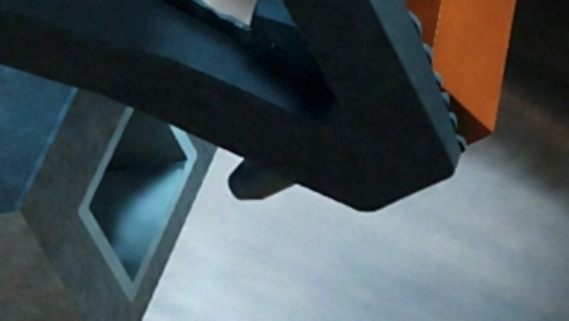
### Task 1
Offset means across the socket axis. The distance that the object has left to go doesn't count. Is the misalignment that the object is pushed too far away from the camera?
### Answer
No
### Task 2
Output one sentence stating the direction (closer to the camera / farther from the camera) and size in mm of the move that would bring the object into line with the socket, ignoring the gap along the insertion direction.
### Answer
Move it 2 mm farther from the camera.
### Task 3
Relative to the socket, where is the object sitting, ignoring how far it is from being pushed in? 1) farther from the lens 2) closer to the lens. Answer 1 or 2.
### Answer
2
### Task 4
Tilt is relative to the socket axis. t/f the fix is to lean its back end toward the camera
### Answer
false
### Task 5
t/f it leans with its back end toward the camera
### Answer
true
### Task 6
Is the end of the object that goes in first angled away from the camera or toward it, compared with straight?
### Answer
away
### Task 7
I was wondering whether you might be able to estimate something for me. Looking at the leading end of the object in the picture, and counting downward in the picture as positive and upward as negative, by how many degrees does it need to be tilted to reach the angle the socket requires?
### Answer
-13.8°
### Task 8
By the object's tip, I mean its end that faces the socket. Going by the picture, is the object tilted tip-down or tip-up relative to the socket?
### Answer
tip-down
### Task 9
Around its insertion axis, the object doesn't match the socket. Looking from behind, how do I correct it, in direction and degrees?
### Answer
Clockwise by 8.0°
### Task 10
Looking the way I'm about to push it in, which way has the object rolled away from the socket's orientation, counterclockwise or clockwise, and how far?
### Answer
Counterclockwise, 8.0°.
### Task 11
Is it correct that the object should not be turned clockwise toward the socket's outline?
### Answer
No
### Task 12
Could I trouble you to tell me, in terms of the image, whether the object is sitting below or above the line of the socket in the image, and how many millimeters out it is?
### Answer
Above, 3 mm
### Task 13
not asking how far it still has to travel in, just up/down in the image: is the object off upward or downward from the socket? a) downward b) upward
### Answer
b
